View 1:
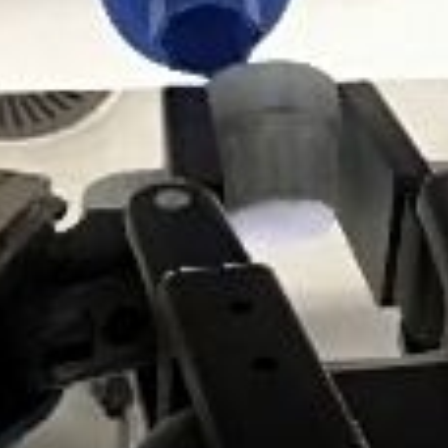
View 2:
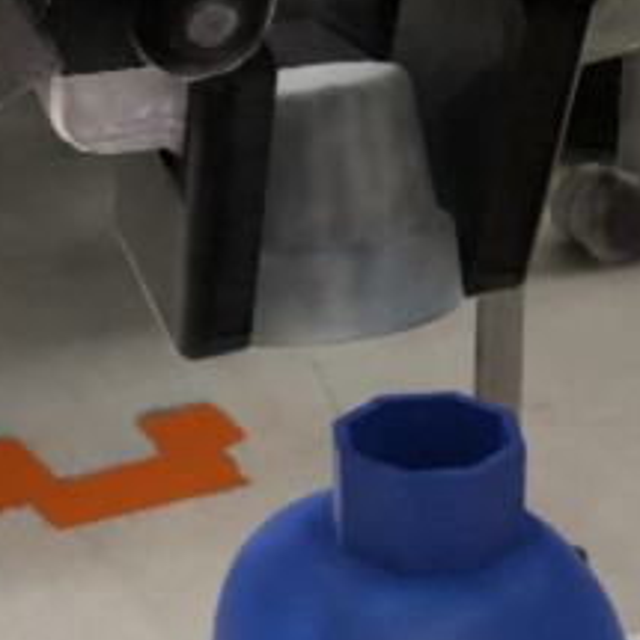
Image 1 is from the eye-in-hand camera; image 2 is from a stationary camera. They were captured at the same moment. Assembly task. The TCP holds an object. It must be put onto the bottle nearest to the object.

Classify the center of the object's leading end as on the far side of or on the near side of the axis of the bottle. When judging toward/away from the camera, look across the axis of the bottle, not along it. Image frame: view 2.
near side

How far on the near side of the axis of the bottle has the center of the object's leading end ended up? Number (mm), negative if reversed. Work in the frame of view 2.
2.8

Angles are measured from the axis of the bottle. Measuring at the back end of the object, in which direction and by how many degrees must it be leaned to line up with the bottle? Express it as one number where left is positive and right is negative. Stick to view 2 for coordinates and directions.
-7.4°

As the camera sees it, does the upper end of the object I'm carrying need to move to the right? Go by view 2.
Yes

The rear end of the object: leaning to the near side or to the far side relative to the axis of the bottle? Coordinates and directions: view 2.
far side

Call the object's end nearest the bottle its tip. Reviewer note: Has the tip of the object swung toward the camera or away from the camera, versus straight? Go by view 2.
The tip has swung 12.6° toward the camera.

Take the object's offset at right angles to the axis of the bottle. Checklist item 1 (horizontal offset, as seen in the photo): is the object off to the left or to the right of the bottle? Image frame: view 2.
Left

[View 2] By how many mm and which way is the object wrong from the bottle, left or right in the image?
9.0 mm left
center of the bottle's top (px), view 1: (206, 38)
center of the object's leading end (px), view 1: (265, 98)
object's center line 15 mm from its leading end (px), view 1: (274, 177)
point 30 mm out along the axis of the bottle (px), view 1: (216, 165)
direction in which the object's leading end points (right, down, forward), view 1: [-0.01, -0.83, 0.56]
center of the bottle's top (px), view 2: (429, 433)
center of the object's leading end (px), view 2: (336, 318)
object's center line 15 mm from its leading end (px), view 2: (316, 165)
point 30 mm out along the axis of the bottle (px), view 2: (431, 151)
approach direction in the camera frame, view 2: [0.02, 0.89, 0.45]
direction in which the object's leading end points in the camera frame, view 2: [0.14, 0.96, 0.23]
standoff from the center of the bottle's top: 13.9 mm
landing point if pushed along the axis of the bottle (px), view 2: (337, 446)
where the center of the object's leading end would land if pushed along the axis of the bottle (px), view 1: (258, 43)

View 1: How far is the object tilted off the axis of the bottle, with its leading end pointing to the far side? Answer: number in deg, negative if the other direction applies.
-14.6

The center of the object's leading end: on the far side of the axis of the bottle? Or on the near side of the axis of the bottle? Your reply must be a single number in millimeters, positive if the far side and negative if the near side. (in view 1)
2.5

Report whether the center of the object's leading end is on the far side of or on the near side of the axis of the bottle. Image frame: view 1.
far side
